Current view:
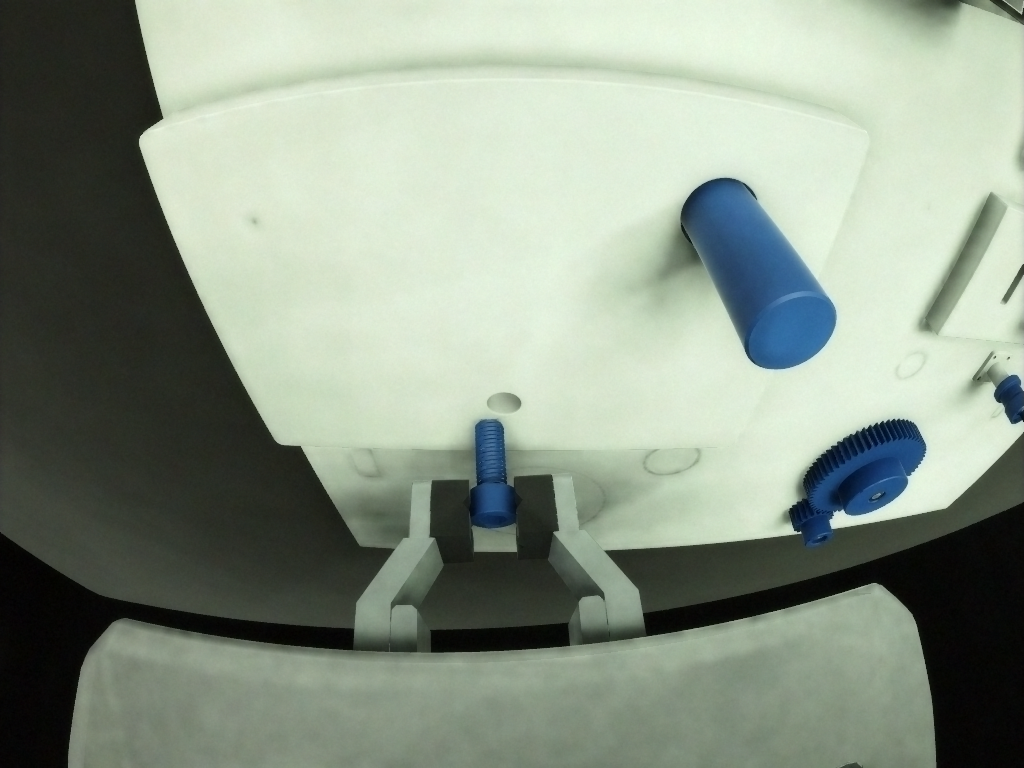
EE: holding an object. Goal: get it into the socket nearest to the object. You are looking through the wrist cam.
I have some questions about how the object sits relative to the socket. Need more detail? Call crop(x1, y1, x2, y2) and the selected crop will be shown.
crop(400, 380, 570, 550)
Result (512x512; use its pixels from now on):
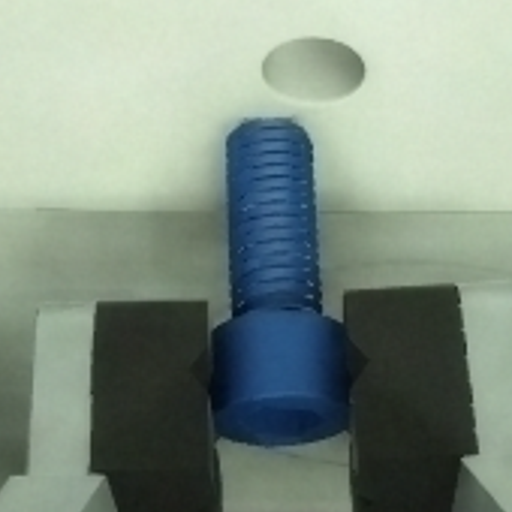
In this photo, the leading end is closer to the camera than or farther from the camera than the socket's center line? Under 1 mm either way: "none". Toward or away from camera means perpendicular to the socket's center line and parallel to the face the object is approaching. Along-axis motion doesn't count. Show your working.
Leading end at (269, 140), socket at (313, 73)
Gap along the axis ≈ 1.1 mm
Pushed straight in, it lands at (269, 131)
Its miss has a component of 59.2 px farther from the camera
Scale that way ≈ 6.79 px/mm
Offset = 59.2 / 6.79 = 8.7 mm
Answer: farther
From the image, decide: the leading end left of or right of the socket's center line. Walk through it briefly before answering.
Leading end at (269, 140), socket at (313, 73)
Gap along the axis ≈ 1.1 mm
Pushed straight in, it lands at (269, 131)
Its miss has a component of 42.1 px left
Scale that way ≈ 10.87 px/mm
Offset = 42.1 / 10.87 = 3.9 mm
Answer: left
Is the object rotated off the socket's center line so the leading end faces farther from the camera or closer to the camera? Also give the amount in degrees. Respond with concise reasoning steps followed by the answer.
If it were straight, the object would be seen about 53° from end-on
It's seen about 59° from end-on
Its tail end leans 59 - 53 = 6° farther from the camera, so its leading end points closer to the camera
Answer: 6° closer
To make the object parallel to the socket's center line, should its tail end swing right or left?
left
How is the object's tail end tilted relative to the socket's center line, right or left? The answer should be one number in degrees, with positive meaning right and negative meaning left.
4
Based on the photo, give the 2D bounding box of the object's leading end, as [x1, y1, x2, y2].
[225, 117, 312, 162]
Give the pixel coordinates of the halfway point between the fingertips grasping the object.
(277, 312)
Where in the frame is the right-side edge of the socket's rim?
(363, 75)
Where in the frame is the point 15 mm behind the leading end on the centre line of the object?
(277, 285)
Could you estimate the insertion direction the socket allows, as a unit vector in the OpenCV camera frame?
[0.00, -0.74, 0.67]
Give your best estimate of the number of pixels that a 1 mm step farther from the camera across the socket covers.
7.1
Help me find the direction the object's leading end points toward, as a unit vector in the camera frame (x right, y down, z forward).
[-0.07, -0.81, 0.59]
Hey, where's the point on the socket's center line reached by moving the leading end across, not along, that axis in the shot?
(313, 83)
